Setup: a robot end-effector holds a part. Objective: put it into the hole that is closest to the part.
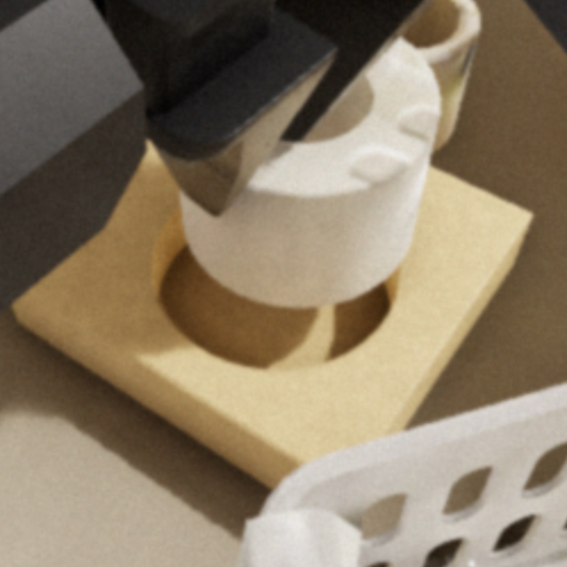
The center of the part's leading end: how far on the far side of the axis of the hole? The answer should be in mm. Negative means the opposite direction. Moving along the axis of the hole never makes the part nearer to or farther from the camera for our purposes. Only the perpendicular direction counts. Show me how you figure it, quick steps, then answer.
Leading end at [297, 212], hole at [274, 262]
Gap along the axis ≈ 7.1 mm
Pushed straight in, it lands at [295, 229]
Its miss has a component of 33.9 px away from the camera
Scale that way ≈ 3.01 px/mm
Offset = 33.9 / 3.01 = 11.3 mm
Answer: 11.3
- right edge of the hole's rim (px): [400, 269]
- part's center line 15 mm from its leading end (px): [299, 174]
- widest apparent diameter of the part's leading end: 230 px
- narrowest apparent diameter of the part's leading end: 176 px
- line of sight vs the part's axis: 40°
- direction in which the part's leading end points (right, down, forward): [0.07, 0.57, 0.82]
